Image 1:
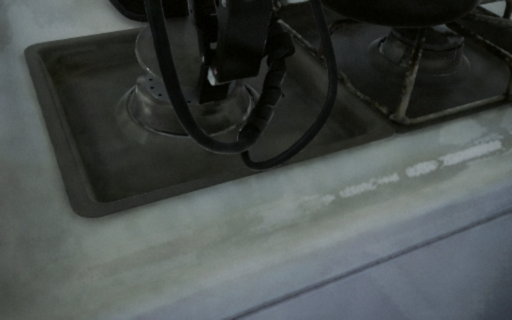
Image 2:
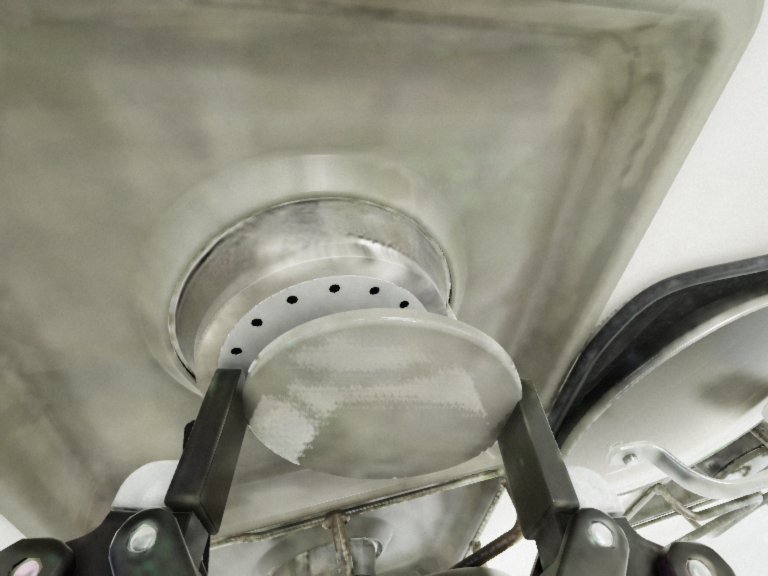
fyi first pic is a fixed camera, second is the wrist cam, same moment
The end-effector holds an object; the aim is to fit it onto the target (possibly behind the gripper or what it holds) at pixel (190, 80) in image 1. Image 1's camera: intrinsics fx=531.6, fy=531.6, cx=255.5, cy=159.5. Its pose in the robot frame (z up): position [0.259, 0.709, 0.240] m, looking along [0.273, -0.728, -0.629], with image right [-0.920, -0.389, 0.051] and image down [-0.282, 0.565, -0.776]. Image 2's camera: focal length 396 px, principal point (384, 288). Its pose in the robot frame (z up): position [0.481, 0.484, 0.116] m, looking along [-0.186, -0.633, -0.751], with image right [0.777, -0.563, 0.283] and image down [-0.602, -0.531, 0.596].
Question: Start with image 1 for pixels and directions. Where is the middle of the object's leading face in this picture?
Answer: (190, 54)

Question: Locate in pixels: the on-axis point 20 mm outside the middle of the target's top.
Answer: (189, 56)

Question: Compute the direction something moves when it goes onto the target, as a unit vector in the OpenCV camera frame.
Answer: [-0.05, 0.78, 0.63]

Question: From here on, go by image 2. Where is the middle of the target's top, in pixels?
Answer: (333, 363)

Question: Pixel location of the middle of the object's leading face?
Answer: (382, 404)

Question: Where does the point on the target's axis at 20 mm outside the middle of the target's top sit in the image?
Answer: (347, 416)

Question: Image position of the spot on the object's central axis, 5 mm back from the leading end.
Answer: (382, 419)

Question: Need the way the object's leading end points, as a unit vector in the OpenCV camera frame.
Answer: [-0.02, -0.65, 0.76]

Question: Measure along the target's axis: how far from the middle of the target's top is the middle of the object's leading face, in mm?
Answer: 15 mm

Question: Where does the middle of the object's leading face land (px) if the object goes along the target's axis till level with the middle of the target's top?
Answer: (370, 368)

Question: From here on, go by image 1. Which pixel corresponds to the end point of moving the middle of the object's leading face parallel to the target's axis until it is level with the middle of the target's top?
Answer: (191, 71)

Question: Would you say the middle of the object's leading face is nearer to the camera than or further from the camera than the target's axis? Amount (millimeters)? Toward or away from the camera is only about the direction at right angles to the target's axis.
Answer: further, 13 mm

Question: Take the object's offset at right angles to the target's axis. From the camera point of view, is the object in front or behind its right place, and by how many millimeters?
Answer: Behind, 13 mm

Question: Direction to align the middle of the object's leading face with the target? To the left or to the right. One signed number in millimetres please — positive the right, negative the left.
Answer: -1

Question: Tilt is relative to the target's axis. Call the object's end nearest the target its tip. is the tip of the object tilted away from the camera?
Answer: yes

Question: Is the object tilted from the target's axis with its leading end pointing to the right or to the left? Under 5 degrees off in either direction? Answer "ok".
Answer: left

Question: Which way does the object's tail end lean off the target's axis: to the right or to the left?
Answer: right
